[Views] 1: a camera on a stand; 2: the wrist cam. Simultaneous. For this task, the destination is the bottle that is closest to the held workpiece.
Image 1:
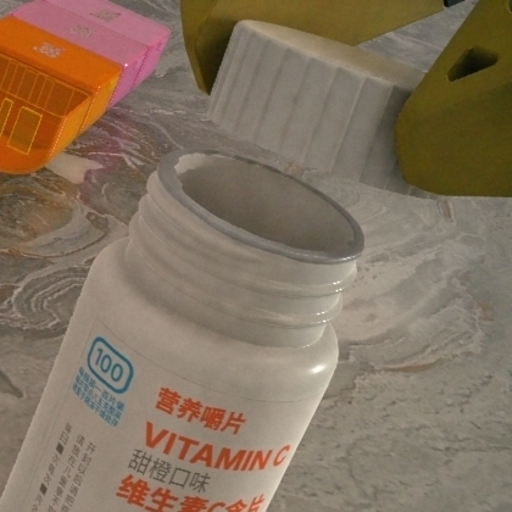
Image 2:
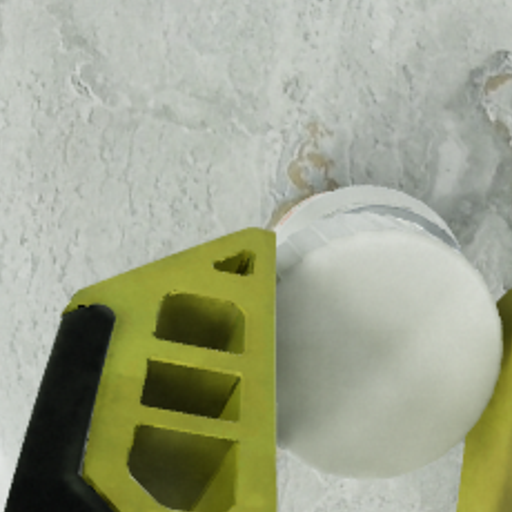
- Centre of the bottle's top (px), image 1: (263, 200)
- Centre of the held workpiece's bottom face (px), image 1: (329, 152)
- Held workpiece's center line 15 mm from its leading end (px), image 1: (362, 61)
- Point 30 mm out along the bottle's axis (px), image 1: (338, 29)
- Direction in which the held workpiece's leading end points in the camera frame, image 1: [-0.30, 0.92, 0.27]
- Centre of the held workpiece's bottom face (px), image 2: (357, 333)
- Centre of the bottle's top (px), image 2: (380, 302)
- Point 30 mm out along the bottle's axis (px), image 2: (409, 327)
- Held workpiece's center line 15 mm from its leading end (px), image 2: (380, 361)
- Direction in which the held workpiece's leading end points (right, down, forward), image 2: [-0.27, -0.34, 0.90]
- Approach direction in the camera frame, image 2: [-0.14, -0.22, 0.97]
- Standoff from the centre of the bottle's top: 11.1 mm
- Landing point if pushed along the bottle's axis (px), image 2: (350, 324)
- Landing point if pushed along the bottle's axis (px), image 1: (302, 213)
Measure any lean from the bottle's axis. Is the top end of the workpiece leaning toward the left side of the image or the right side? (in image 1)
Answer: Left side
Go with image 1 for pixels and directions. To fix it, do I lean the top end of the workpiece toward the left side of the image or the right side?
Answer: Right side
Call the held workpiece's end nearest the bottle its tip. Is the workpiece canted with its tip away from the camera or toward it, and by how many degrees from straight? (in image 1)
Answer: Tip toward the camera, 10°
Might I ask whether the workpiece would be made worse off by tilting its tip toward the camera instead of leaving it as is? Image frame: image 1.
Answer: Yes
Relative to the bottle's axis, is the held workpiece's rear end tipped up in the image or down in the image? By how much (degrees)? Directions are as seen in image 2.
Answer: Down, 7 degrees
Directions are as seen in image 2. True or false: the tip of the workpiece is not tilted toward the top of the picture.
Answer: False
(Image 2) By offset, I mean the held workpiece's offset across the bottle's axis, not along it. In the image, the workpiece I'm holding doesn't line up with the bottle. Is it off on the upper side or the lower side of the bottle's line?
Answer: lower
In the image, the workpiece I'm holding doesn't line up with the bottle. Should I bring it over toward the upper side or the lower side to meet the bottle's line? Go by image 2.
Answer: upper
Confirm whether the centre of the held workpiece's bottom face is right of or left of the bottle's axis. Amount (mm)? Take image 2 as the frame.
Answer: Left, 5.5 mm
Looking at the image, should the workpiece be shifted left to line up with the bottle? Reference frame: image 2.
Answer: No
